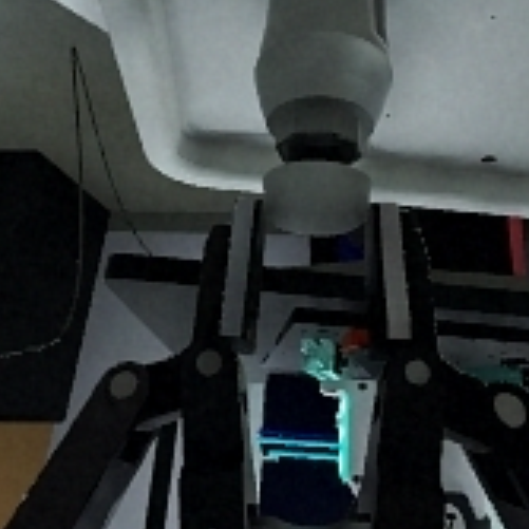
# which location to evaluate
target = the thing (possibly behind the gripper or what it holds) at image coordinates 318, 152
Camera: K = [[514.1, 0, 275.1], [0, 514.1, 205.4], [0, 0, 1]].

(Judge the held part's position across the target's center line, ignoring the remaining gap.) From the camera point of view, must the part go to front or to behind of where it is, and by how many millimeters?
To front, 3.2 mm

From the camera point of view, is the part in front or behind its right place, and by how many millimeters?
Behind, 3.2 mm
